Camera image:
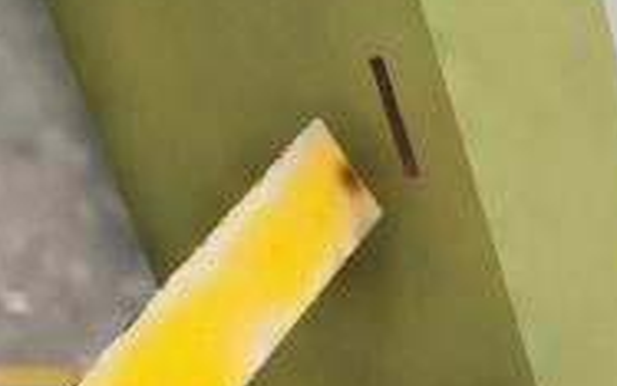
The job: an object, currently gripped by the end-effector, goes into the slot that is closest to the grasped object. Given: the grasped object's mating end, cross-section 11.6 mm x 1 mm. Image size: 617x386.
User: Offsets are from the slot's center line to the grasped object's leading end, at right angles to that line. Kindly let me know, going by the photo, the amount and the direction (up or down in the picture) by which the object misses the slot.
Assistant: Down, 1.2 mm

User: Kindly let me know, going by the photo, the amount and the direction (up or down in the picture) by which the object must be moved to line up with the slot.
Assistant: Up, 1.2 mm

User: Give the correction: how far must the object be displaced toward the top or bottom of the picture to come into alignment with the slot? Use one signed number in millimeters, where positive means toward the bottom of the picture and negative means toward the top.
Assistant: -1.2 mm

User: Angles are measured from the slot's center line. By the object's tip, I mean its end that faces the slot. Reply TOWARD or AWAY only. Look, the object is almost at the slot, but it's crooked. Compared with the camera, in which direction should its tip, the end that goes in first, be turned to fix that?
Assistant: TOWARD

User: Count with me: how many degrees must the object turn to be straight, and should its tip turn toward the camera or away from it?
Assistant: 8 degrees, toward the camera.

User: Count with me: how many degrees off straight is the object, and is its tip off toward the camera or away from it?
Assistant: 8 degrees, away from the camera.

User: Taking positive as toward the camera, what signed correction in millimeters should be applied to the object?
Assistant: +5.9 mm

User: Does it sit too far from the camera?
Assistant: Yes.

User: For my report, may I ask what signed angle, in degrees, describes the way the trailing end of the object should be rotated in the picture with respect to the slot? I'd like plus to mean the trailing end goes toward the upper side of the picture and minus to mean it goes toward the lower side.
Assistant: +9°

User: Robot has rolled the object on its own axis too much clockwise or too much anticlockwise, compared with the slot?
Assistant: anticlockwise
